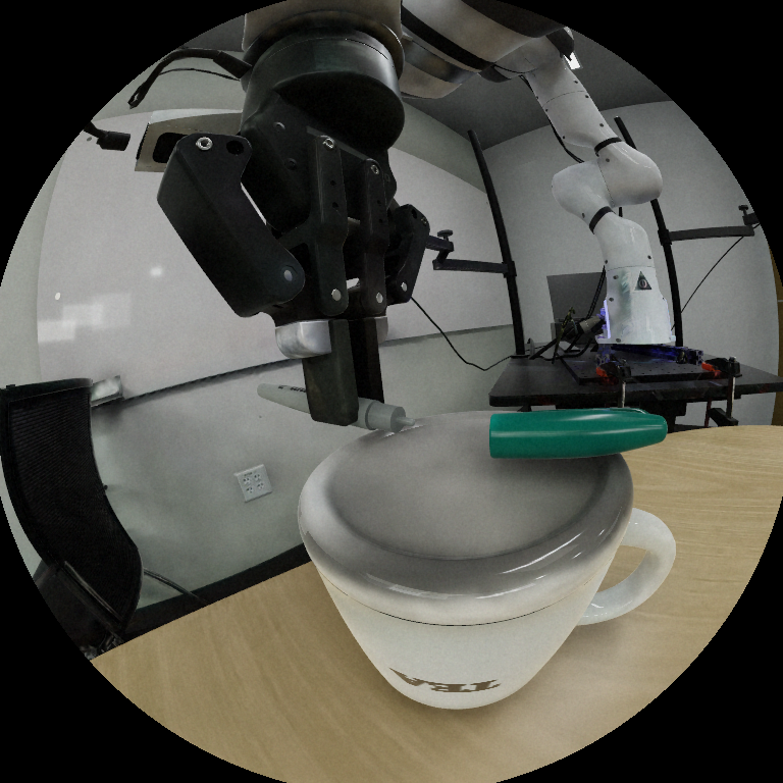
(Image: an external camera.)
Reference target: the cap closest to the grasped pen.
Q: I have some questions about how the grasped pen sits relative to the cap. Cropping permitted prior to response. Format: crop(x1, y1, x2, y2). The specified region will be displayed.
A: crop(350, 340, 550, 540)
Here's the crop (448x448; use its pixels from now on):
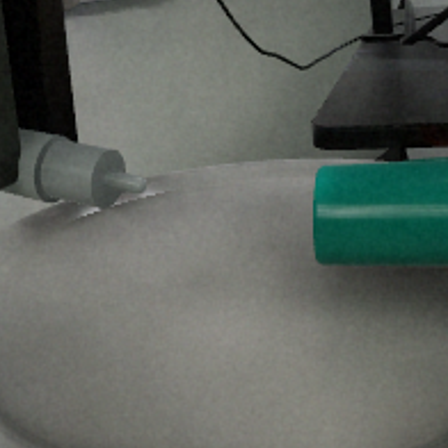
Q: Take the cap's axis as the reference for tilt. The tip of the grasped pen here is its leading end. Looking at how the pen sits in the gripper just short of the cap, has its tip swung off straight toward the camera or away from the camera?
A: Its tip has swung 5° toward the camera.
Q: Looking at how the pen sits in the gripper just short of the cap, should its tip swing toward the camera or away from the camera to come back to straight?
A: Its tip should swing 5° away from the camera.
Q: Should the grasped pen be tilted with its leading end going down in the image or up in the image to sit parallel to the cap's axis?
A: Up
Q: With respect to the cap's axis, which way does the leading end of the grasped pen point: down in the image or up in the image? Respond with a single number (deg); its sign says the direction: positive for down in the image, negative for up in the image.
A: 10
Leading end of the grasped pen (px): (145, 186)
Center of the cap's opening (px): (320, 215)
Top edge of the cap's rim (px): (320, 171)
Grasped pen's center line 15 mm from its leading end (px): (65, 170)
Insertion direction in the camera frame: [0.88, -0.05, -0.47]
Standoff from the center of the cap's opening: 2.66 cm
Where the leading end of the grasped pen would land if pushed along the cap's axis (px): (326, 184)
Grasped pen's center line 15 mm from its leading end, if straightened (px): (59, 186)
